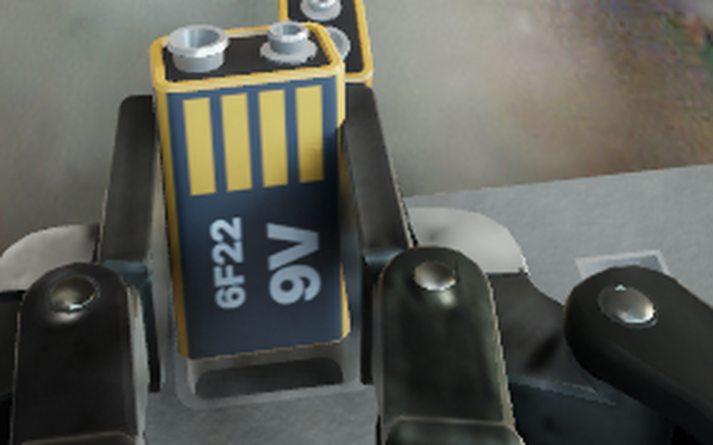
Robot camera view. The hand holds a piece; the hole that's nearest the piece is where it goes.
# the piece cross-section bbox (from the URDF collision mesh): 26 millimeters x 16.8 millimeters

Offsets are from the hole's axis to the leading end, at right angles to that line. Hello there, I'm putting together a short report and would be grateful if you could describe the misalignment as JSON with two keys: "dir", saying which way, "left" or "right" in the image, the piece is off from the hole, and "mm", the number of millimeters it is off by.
{"dir": "left", "mm": 1.8}
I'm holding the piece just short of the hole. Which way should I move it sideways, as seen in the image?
Right.
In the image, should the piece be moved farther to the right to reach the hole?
Yes
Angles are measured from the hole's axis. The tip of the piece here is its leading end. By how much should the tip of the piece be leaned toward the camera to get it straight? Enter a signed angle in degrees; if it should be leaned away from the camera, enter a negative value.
-22.9°
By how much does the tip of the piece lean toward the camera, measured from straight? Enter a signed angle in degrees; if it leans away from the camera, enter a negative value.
22.9°
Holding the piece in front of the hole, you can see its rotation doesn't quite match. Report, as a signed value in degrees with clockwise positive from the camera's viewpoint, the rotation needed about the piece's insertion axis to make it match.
+2.3 degrees
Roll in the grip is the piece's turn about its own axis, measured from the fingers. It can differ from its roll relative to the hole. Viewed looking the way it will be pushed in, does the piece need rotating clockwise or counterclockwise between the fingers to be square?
clockwise
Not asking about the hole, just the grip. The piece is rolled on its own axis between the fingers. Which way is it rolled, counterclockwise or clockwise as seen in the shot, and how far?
Counterclockwise, 6.7°
